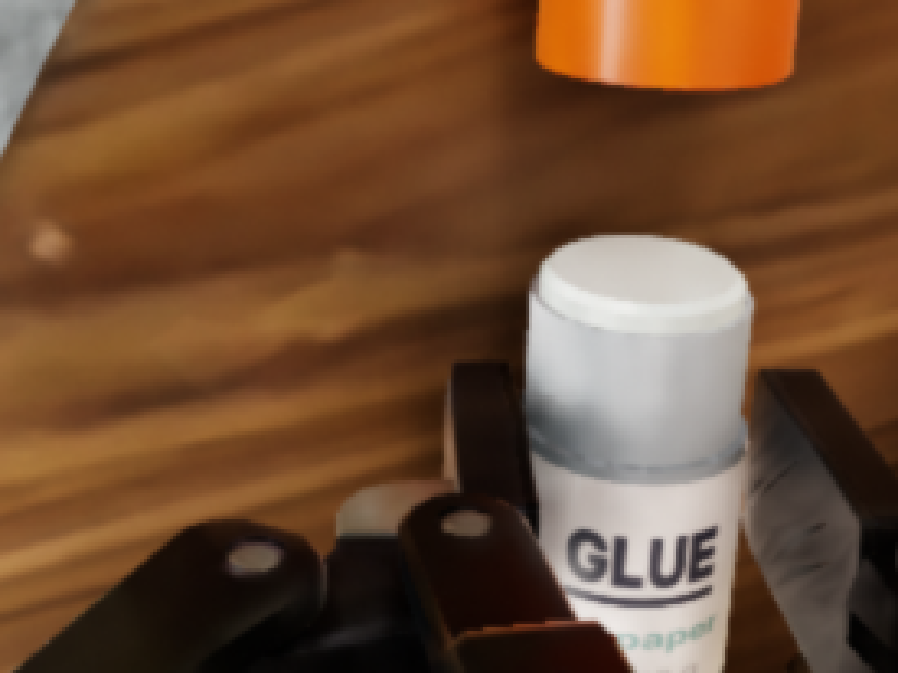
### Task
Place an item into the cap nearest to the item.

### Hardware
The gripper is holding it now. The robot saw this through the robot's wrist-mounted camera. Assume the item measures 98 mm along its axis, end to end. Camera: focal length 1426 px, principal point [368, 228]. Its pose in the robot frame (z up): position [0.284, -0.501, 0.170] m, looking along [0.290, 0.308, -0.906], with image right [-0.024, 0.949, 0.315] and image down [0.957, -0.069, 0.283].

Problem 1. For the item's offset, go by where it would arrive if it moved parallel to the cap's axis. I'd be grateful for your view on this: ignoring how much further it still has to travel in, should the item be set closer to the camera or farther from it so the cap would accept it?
farther
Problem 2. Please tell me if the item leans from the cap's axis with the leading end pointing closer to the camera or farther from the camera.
Closer
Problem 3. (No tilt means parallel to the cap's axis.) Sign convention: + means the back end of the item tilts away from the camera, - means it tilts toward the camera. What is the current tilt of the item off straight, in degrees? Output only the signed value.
+3
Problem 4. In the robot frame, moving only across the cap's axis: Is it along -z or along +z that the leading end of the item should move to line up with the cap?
-z
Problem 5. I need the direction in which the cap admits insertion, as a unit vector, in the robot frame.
[-1.00, 0.00, 0.00]
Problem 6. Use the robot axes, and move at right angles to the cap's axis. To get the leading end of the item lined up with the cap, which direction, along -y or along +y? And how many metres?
+y, 0.0019 m
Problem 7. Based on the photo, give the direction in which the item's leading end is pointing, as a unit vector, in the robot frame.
[-1.00, -0.03, 0.04]
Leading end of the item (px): [643, 265]
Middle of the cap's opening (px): [661, 65]
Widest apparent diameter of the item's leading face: 206 px
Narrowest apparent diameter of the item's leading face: 73 px
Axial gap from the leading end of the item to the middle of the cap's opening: 0.0218 m
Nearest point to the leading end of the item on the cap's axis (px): [645, 256]
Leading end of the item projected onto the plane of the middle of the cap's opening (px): [659, 70]
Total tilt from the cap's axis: 3°
